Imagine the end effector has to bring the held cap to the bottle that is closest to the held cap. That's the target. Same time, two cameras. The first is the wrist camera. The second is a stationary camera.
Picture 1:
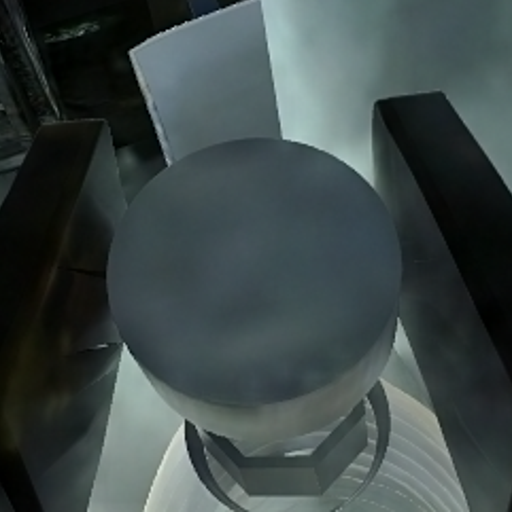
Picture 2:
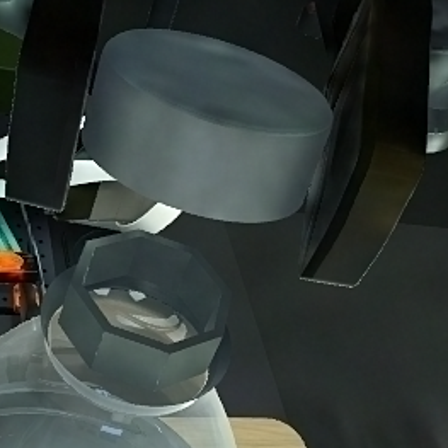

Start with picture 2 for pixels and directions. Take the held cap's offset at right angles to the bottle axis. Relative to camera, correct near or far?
Near
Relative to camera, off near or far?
Far
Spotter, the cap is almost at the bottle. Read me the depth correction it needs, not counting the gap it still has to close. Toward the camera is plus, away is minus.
+1.8 mm
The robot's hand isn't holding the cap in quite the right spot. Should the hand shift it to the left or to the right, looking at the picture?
It should shift it to the right.
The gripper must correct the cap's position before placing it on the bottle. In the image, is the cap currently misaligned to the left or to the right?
To the left
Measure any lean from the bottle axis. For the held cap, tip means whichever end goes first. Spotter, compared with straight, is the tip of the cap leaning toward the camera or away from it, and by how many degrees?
Toward the camera, 11°
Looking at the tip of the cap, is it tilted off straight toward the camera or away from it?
Toward
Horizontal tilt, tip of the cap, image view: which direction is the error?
Right
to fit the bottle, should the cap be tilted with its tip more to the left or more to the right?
left
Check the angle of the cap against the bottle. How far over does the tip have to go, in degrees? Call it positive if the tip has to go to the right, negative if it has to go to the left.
-3°
